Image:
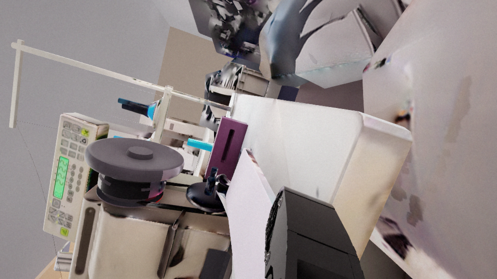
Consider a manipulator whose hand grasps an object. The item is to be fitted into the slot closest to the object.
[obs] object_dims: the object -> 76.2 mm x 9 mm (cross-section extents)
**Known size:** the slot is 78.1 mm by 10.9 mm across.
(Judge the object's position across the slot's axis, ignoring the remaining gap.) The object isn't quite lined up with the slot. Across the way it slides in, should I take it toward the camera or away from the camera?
away
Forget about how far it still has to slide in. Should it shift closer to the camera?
No
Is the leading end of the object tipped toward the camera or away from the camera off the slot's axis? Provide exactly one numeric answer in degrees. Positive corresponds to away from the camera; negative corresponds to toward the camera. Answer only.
-2
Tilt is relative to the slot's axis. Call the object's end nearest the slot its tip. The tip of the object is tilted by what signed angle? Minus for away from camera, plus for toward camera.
+2°
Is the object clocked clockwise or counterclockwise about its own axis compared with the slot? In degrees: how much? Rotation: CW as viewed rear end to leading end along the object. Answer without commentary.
clockwise, 2 degrees
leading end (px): [237, 172]
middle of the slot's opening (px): [227, 146]
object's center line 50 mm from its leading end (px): [242, 191]
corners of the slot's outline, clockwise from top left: [230, 128], [235, 130], [225, 163], [220, 162]
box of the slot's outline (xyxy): [220, 128, 235, 163]
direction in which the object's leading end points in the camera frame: [-0.17, -0.27, 0.95]
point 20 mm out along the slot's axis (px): [228, 148]
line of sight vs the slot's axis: 16 degrees
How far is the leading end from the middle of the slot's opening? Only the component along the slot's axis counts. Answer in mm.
Can't tell exactly from this far: roughly 145 to 192 mm. A closer look would settle it.
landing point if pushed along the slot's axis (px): [228, 140]
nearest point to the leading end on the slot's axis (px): [236, 180]
